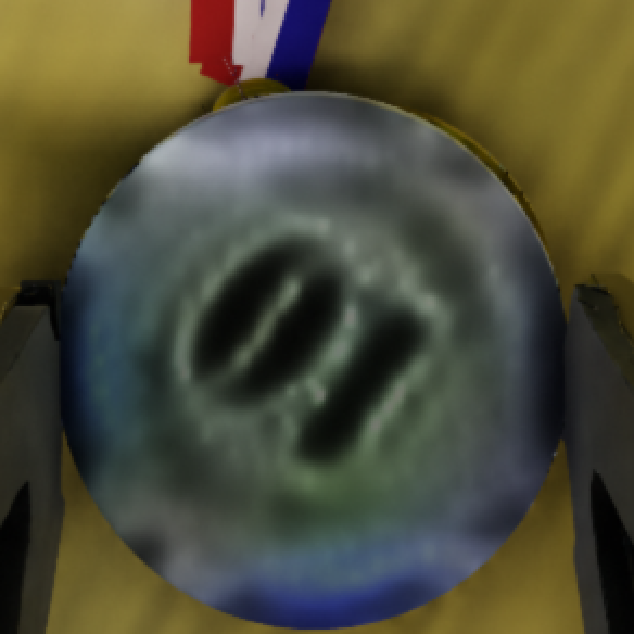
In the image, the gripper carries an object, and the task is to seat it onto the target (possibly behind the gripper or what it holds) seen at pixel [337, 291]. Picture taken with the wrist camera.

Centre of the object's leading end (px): [311, 345]
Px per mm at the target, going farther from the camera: 11.0
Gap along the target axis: 8.7 mm
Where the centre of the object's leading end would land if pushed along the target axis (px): [313, 293]
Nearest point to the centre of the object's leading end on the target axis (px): [337, 343]

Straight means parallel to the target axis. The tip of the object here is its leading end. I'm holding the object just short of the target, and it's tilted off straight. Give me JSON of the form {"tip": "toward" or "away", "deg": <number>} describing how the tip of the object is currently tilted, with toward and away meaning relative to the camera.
{"tip": "away", "deg": 12}

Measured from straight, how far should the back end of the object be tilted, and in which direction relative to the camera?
12°, away from the camera

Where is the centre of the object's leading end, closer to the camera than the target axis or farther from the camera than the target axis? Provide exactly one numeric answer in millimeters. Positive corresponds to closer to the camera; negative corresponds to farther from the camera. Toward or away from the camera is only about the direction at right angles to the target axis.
-0.2
